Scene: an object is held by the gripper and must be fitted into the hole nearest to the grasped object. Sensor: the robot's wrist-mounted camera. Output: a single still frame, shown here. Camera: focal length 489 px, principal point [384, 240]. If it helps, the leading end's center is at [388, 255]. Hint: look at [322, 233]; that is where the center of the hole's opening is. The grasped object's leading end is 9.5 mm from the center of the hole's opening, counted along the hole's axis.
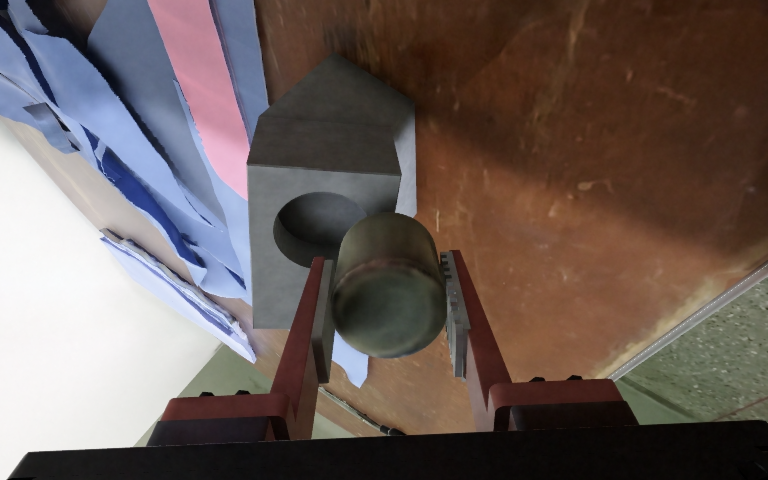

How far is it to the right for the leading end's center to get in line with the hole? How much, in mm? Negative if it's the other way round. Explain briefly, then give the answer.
Leading end at [388, 255], hole at [322, 233]
Gap along the axis ≈ 9.5 mm
Pushed straight in, it lands at [385, 241]
Its miss has a component of 62.4 px to the right
Scale that way ≈ 2.48 px/mm
Offset = 62.4 / 2.48 = 25.2 mm
Final answer: -25.2

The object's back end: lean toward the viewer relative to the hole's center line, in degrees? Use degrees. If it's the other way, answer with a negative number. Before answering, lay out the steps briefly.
If it were straight, the object would be seen about 40° from end-on
It's seen about 26° from end-on
Its back end leans 40 - 26 = 14° toward the viewer, so its leading end points away from the viewer
Final answer: 14

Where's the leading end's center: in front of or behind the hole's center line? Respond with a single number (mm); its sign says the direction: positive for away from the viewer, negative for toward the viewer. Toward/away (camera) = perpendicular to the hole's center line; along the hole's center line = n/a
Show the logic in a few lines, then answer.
Leading end at [388, 255], hole at [322, 233]
Gap along the axis ≈ 9.5 mm
Pushed straight in, it lands at [385, 241]
Its miss has a component of 12.5 px away from the viewer
Scale that way ≈ 1.96 px/mm
Offset = 12.5 / 1.96 = 6.4 mm
Final answer: 6.4

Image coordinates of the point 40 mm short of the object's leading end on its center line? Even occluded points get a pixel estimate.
[389, 311]

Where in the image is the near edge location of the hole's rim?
[317, 191]

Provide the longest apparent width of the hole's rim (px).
98 px

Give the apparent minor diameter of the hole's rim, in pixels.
78 px

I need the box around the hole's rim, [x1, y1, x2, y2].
[273, 191, 370, 269]

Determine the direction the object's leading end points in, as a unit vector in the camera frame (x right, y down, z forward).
[0.00, -0.42, 0.91]

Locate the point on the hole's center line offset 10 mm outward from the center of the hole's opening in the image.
[322, 248]

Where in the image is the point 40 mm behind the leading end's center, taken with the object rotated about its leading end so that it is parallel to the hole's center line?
[399, 332]

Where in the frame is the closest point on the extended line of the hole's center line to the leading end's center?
[322, 247]
